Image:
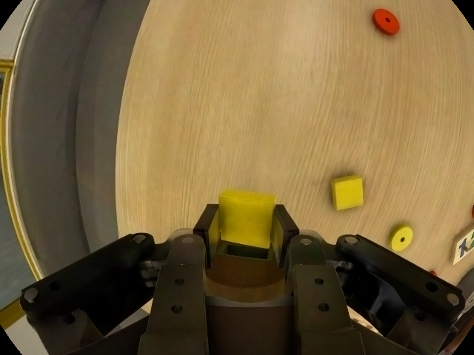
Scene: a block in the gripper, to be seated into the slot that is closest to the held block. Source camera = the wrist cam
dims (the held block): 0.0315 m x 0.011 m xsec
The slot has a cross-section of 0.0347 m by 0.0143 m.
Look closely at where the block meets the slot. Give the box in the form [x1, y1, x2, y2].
[150, 170, 320, 340]
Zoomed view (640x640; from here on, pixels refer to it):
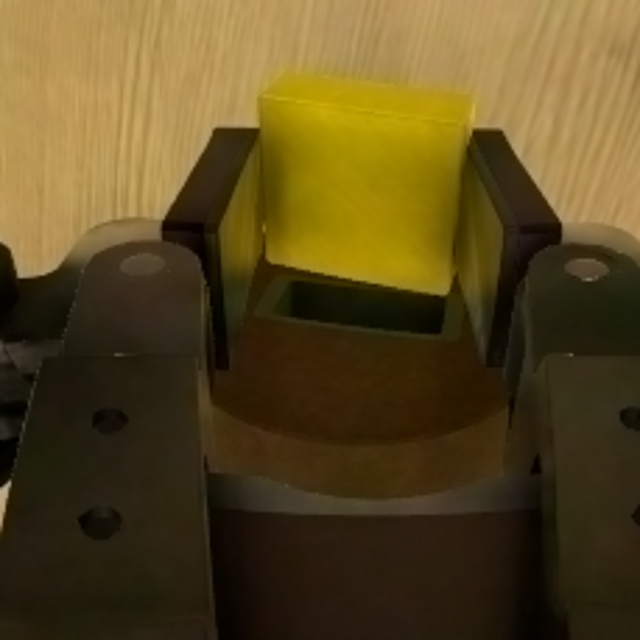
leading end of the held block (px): (362, 263)
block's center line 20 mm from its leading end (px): (365, 163)
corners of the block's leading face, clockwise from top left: (287, 229), (459, 259), (448, 299), (263, 264)
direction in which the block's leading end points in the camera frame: [0.00, 0.94, 0.33]
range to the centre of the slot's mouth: 15.4 cm
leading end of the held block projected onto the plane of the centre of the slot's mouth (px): (360, 366)
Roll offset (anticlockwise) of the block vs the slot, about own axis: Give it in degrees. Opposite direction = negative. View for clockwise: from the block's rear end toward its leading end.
-4
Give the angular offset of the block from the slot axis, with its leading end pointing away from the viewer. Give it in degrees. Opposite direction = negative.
7
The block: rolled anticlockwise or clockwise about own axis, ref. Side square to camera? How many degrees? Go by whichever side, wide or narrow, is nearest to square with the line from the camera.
15 deg clockwise
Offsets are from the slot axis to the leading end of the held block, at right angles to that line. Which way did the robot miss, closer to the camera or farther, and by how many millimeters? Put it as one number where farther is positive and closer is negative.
-19.9 mm
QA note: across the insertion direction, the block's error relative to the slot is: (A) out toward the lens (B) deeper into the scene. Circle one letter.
A
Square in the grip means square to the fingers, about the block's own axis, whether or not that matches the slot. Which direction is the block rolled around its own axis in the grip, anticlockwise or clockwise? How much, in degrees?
16 deg clockwise
